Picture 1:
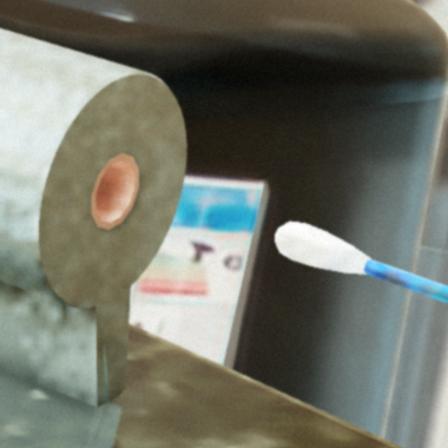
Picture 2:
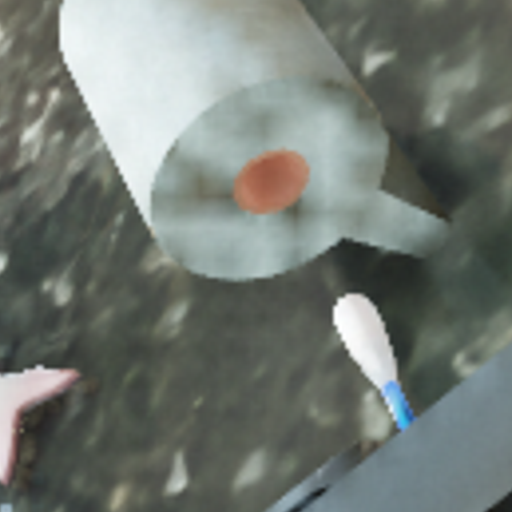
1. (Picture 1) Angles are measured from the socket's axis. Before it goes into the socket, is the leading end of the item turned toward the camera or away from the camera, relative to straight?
away
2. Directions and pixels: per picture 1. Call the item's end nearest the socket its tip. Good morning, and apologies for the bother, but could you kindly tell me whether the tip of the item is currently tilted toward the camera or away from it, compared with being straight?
Away
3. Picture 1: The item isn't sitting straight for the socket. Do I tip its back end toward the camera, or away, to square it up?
Away
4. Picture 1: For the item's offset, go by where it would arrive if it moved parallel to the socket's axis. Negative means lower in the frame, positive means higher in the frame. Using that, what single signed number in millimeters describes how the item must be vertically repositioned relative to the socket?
-1.7 mm
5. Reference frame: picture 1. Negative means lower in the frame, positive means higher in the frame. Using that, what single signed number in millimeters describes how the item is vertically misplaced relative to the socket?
+1.7 mm
